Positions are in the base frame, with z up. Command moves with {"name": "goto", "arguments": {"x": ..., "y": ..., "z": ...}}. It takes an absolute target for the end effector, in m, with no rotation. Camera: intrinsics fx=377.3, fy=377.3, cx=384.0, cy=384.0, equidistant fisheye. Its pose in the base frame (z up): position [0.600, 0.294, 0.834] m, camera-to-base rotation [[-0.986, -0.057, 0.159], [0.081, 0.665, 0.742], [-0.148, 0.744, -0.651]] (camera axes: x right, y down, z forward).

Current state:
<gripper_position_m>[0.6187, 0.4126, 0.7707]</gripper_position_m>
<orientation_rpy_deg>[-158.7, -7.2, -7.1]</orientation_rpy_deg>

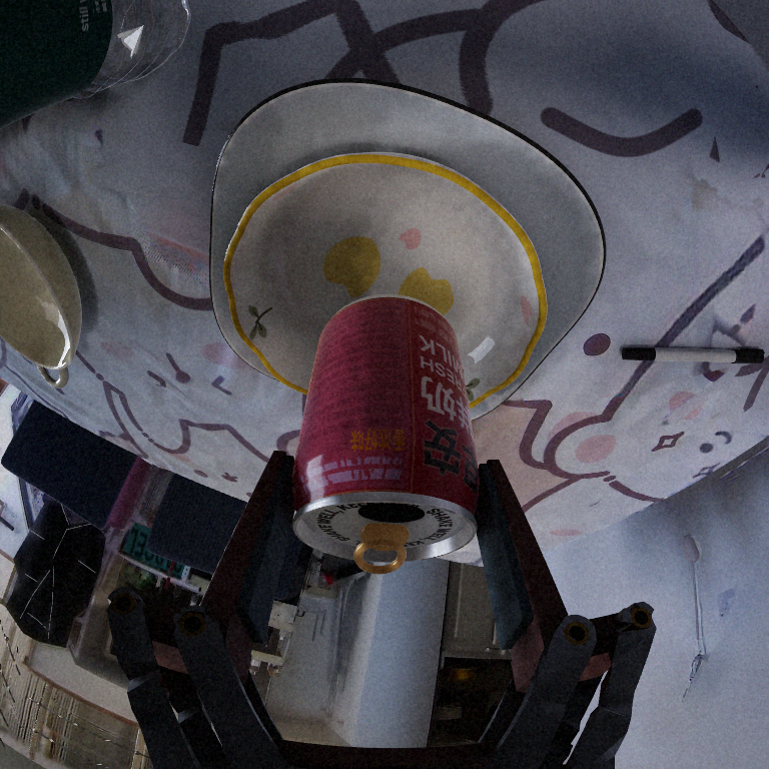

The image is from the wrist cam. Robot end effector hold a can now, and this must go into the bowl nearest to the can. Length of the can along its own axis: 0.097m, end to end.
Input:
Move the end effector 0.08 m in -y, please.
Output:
{"name": "goto", "arguments": {"x": 0.6187, "y": 0.3326, "z": 0.7707}}
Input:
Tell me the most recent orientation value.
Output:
[-158.7, -7.2, -7.1]
